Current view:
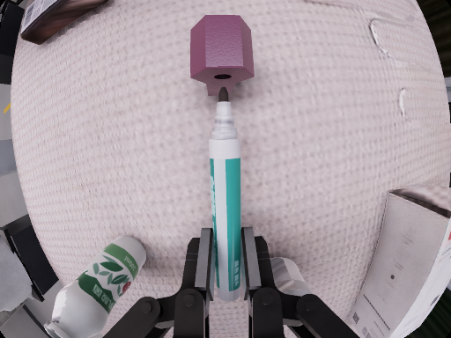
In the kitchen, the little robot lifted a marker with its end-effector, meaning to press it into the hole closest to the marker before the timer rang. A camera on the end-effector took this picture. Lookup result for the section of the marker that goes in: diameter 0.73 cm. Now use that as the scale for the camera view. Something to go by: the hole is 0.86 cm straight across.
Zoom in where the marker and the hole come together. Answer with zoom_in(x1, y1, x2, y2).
zoom_in(180, 50, 280, 150)
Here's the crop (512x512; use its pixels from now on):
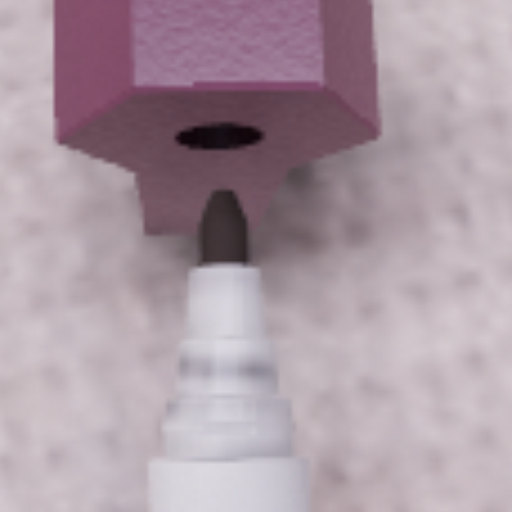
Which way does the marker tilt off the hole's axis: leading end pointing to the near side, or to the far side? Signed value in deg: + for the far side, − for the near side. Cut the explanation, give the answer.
0.8
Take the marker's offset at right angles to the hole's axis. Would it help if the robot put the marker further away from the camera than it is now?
No
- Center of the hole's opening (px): [219, 137]
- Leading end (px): [222, 190]
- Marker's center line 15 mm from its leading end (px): [226, 338]
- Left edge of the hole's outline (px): [175, 139]
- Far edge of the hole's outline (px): [220, 149]
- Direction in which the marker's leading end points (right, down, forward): [-0.03, -0.99, -0.17]
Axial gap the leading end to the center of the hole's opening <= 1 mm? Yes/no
No
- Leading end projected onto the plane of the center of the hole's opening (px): [220, 144]
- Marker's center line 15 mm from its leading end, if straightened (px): [228, 338]
